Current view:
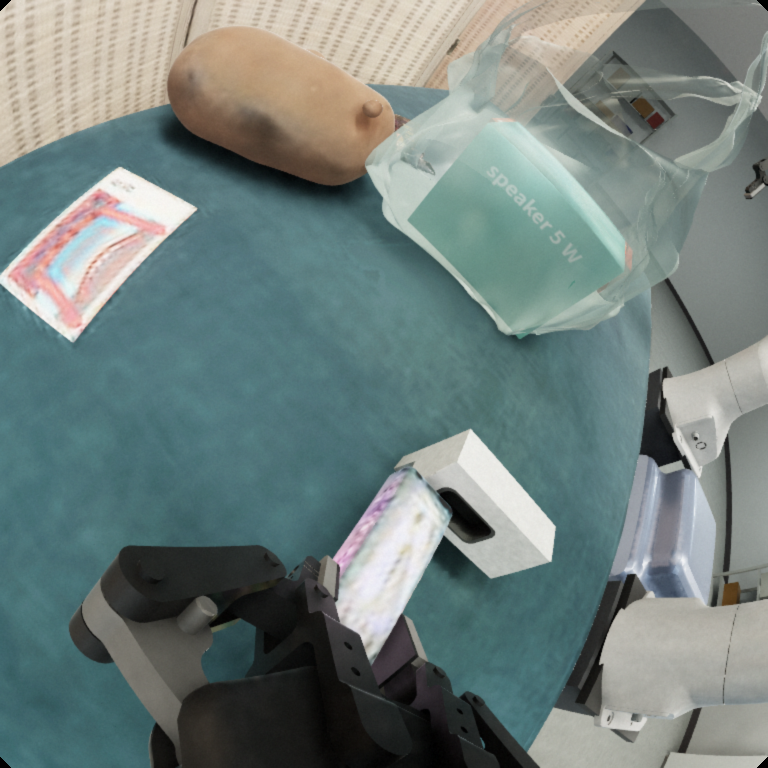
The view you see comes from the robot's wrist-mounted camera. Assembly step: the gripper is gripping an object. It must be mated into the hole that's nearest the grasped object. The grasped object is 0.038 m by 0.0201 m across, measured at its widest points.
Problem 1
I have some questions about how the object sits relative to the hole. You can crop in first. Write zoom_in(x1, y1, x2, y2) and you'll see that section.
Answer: zoom_in(250, 330, 580, 660)
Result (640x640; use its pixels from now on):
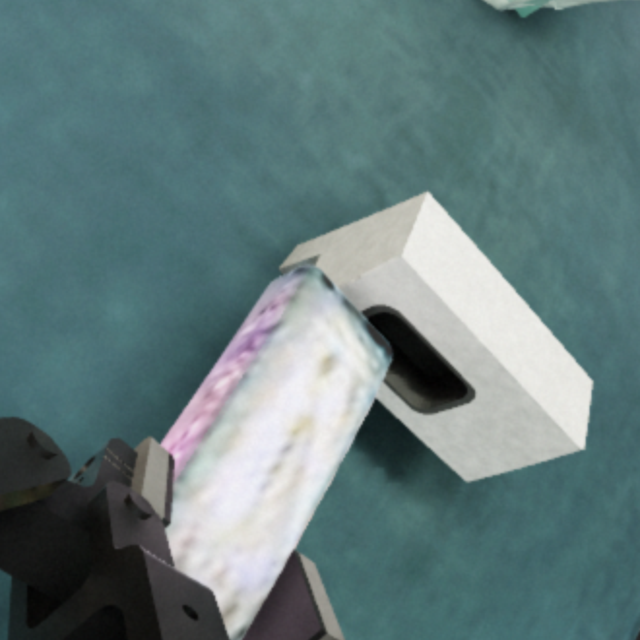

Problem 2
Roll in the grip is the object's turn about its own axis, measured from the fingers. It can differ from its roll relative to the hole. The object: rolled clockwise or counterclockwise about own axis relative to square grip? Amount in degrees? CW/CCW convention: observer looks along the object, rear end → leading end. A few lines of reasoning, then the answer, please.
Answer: Across its leading end, its midline runs from (294, 268) to (375, 352)
Square in the fingers, that would run from (290, 270) to (380, 350)
So it's rolled about 7° clockwise
=> Clockwise, 7°

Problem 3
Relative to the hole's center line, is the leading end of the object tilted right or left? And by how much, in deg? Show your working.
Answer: Leading end at (336, 311)
50 mm back along its center line: (255, 452)
If it were straight, that would be at (262, 451)
The difference has a component of 7.1 px left
At about 4.29 px/mm, that's 7.1 / 4.29 = 1.7 mm
Its rear end leans asin(1.7 / 50) = 2° that way, so its leading end points right
=> Right, 2°

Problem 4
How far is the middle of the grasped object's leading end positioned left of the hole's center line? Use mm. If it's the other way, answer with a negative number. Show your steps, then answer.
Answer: Leading end at (336, 311), hole at (405, 363)
Gap along the axis ≈ 1.4 mm
Pushed straight in, it lands at (337, 308)
Its miss has a component of 84.7 px left
Scale that way ≈ 3.52 px/mm
Offset = 84.7 / 3.52 = 24.1 mm
=> 24.1

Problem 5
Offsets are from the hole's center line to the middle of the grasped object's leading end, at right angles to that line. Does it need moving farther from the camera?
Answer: Yes.

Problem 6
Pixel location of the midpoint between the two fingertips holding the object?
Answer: (201, 542)

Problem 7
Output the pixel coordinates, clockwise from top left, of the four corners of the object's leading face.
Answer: (276, 277), (315, 257), (397, 344), (355, 359)

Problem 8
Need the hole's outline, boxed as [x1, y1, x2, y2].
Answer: [336, 306, 474, 412]

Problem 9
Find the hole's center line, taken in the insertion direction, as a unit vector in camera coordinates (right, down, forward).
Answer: [0.41, -0.45, 0.79]

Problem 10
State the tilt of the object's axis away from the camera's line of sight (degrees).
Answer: 50°

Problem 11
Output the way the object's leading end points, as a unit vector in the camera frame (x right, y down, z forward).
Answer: [0.44, -0.47, 0.76]

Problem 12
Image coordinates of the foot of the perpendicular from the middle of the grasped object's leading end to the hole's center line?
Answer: (404, 367)
